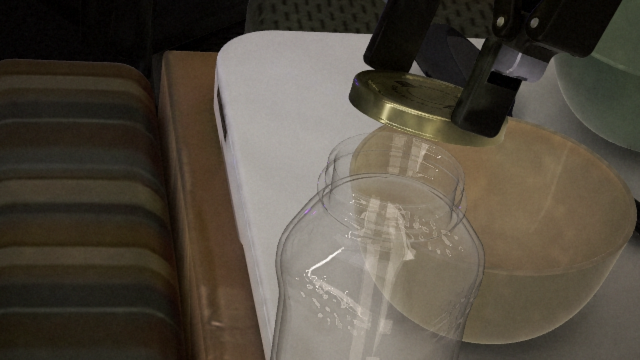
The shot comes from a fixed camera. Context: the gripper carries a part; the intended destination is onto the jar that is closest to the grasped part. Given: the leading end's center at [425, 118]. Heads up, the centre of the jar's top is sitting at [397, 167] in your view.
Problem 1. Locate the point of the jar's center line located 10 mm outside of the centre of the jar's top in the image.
[400, 147]

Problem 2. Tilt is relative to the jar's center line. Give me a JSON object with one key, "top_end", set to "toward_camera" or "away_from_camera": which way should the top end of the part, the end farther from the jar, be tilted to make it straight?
{"top_end": "toward_camera"}

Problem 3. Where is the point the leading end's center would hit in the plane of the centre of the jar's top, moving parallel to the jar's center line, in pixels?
[419, 149]

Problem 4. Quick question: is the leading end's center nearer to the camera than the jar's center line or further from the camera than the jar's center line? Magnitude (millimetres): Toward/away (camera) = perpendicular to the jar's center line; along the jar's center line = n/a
17.6 mm further

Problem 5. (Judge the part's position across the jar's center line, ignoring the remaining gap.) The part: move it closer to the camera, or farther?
Closer

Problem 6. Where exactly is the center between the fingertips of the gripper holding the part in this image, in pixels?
[418, 112]

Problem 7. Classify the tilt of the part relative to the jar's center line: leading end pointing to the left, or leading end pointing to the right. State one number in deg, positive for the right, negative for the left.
-5.4

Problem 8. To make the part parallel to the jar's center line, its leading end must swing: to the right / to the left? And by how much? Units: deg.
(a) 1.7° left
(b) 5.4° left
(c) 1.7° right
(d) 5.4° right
d

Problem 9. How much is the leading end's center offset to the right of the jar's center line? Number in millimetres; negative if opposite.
7.9

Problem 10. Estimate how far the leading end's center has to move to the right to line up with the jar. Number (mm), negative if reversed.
-7.9

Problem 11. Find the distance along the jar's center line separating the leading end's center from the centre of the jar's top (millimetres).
15.5
